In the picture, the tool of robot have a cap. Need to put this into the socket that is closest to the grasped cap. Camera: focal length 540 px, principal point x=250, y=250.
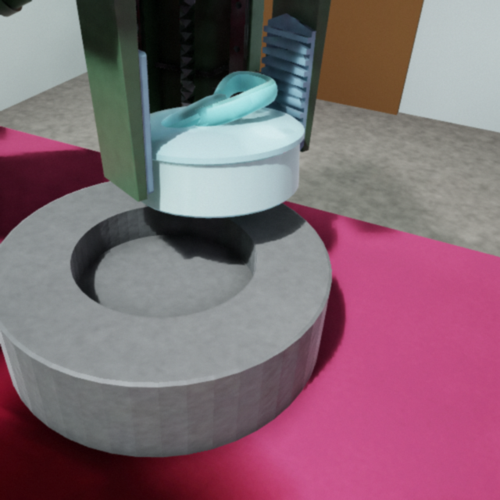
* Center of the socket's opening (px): x=166, y=253
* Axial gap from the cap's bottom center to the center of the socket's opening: 13.2 mm
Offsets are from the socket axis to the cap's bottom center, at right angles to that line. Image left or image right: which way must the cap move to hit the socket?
Image left
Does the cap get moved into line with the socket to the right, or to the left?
left
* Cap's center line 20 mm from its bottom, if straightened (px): x=217, y=137
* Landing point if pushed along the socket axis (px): x=216, y=213
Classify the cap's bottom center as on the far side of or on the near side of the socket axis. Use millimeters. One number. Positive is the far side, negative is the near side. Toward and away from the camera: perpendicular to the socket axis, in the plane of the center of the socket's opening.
27.3
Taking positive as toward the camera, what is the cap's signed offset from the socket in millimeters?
-27.3 mm
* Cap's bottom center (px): x=216, y=184
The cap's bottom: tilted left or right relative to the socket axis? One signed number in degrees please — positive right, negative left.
3
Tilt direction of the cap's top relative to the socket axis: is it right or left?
Left
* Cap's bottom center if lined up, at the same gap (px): x=164, y=223
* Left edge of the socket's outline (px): x=71, y=254
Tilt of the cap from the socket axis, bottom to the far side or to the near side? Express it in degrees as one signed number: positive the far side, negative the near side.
-8
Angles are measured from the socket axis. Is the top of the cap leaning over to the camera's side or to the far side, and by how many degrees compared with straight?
To the far side, 8 degrees.
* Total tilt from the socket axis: 9 degrees
